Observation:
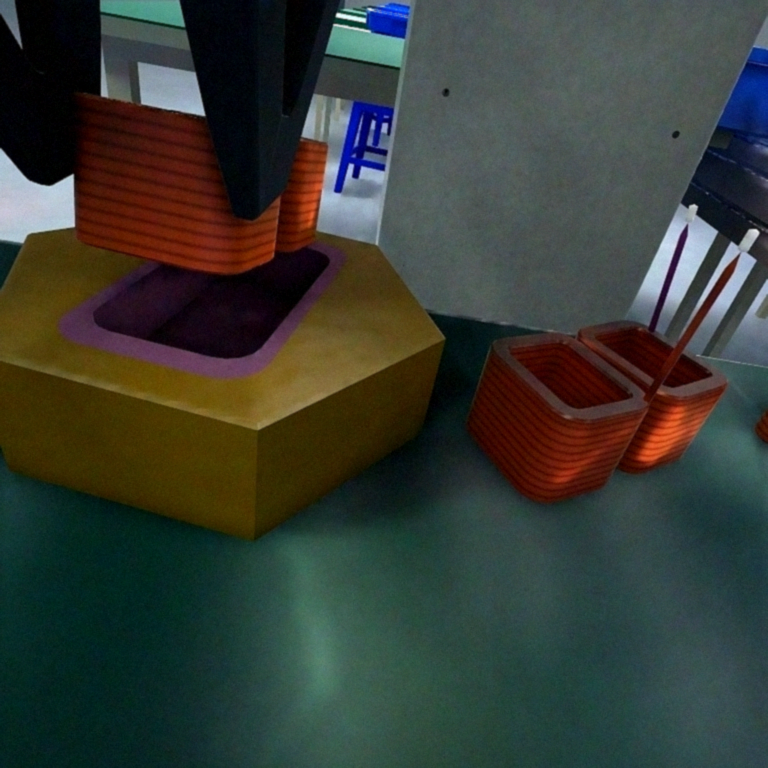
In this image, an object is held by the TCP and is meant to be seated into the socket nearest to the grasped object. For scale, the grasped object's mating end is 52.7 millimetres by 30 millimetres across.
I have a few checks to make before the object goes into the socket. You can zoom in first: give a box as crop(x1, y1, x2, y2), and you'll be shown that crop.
crop(30, 30, 460, 460)
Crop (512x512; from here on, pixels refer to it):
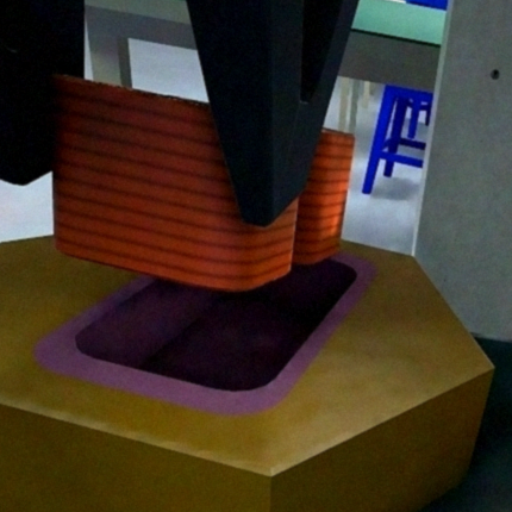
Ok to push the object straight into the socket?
No. Tilt the object's top 5° to the left and 11° toward the viewer, pivoting on its leading end. Shift the object 2.6 mm to the right and 4.1 mm toward the viewer. Then slide it straight in.
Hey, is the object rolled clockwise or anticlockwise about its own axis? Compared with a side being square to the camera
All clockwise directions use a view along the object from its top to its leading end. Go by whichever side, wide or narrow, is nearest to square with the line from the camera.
Clockwise
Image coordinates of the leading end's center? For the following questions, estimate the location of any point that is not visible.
(221, 250)
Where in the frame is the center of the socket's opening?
(237, 300)
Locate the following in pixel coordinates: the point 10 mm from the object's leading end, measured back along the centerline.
(225, 190)
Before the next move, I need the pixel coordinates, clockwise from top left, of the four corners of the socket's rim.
(53, 347), (224, 234), (365, 268), (257, 400)
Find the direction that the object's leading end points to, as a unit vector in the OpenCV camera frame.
[-0.19, 0.90, 0.39]
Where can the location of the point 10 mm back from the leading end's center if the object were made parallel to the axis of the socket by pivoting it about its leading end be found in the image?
(219, 192)
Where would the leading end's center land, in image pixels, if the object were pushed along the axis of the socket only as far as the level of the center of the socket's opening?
(221, 289)
